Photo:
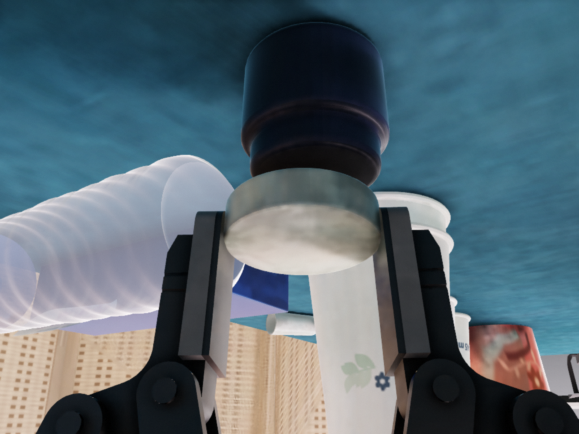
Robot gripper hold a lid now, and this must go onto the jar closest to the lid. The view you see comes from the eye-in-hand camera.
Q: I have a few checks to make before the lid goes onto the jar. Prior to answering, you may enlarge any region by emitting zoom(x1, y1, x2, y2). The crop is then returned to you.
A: zoom(110, 20, 410, 320)
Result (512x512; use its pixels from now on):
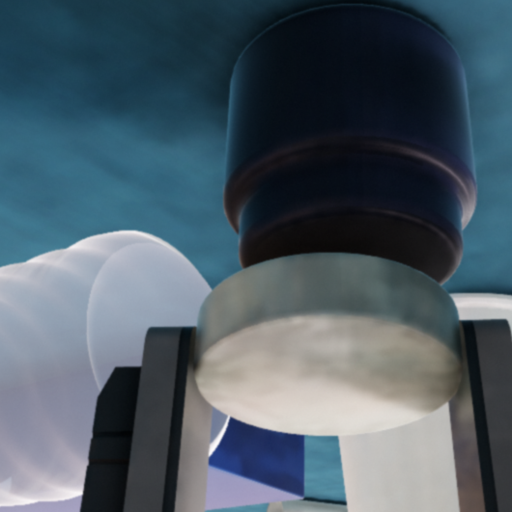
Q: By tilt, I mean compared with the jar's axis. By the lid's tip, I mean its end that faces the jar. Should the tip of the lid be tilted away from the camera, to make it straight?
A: No
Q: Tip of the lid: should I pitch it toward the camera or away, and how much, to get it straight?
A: Toward, 7°
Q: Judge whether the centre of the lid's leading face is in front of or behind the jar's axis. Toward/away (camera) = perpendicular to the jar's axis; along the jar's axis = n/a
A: Behind
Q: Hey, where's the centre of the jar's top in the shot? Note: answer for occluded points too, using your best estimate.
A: (350, 267)
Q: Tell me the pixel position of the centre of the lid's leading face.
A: (327, 325)
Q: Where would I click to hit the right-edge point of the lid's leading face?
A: (457, 323)
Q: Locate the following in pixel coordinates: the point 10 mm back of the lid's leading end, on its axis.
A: (328, 383)
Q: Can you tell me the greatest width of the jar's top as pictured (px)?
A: 222
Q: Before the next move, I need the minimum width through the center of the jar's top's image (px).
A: 104
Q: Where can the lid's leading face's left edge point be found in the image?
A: (199, 327)
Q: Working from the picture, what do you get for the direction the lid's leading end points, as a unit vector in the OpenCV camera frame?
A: [0.00, -0.87, 0.50]
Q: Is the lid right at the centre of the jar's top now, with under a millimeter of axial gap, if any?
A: No
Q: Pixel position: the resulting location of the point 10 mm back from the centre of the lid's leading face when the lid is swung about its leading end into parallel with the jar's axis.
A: (328, 386)
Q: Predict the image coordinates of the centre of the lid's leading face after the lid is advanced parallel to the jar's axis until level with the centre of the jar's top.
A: (327, 277)
